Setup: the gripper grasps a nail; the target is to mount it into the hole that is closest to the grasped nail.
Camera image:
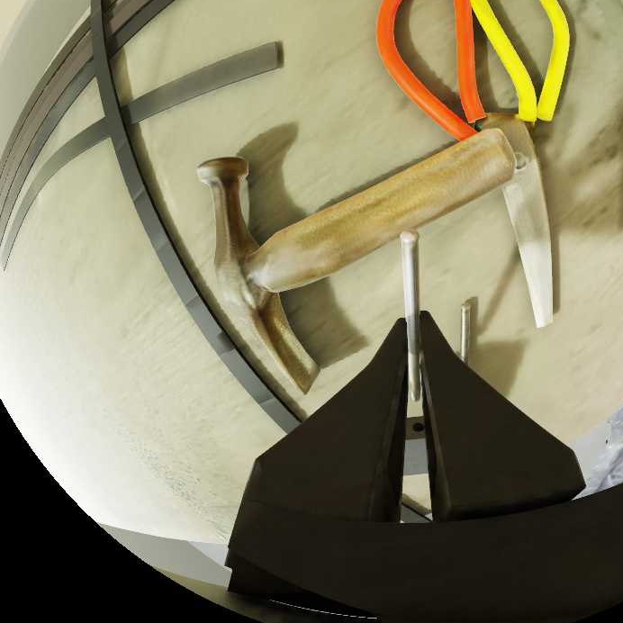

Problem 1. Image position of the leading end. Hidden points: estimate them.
(416, 398)
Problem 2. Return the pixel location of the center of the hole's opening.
(418, 427)
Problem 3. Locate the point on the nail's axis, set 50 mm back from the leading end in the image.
(413, 337)
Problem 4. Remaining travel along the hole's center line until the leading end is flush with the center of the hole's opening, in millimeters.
11 mm
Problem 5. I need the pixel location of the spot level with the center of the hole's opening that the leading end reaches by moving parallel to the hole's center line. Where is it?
(416, 412)
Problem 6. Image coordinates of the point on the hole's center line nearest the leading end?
(417, 414)
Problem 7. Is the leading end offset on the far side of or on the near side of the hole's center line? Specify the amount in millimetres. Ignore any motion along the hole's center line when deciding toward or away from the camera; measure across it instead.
far side, 10 mm
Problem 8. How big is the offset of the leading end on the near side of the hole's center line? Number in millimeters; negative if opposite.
-10
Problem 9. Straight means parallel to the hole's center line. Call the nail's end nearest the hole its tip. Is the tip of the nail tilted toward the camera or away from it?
away
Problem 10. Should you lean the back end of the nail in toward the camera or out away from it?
away
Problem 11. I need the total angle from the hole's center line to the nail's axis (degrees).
15°
